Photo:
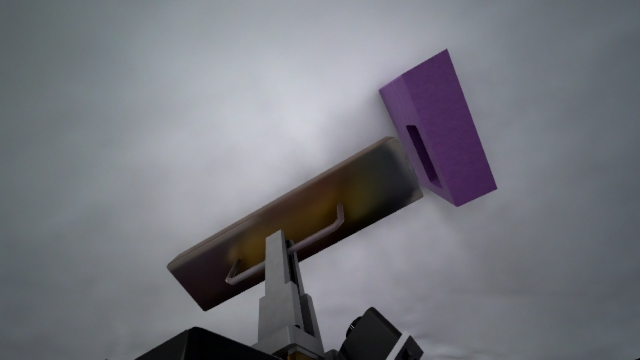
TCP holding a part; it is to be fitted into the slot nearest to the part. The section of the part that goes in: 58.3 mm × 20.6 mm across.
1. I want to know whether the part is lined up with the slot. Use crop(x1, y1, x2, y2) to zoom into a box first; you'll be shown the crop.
crop(170, 20, 510, 360)
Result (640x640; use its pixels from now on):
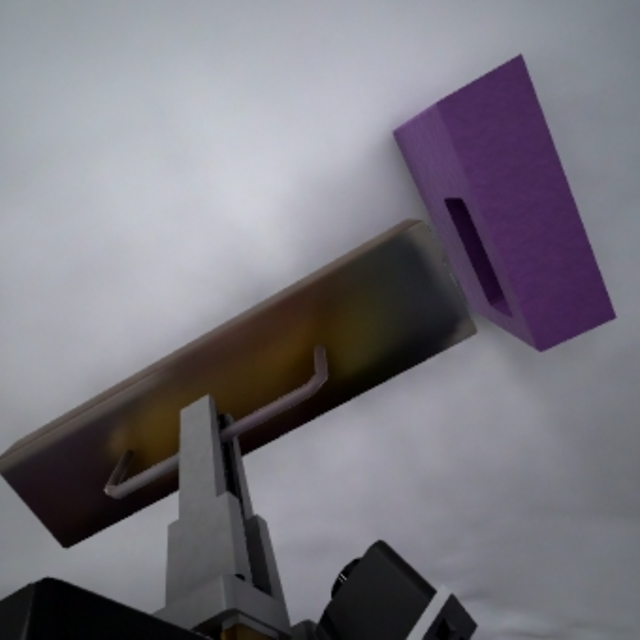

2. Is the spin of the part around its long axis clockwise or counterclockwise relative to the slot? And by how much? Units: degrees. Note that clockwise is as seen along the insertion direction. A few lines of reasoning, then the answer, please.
Across its leading end, its midline runs from (417, 217) to (470, 326)
Matched to the slot, that would run from (417, 217) to (470, 326)
So it's rolled about 0°
So: 0°

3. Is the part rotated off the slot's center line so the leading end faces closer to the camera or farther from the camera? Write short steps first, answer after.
If it were straight, the part would be seen about 77° from end-on
It's seen about 75° from end-on
Its rear end leans 77 - 75 = 2° closer to the camera, so its leading end points farther from the camera
So: farther
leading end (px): (444, 273)
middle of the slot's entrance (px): (477, 257)
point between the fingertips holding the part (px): (207, 416)
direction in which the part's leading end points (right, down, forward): [0.87, -0.49, -0.10]
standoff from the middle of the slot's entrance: 18.1 mm
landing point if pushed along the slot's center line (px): (482, 254)
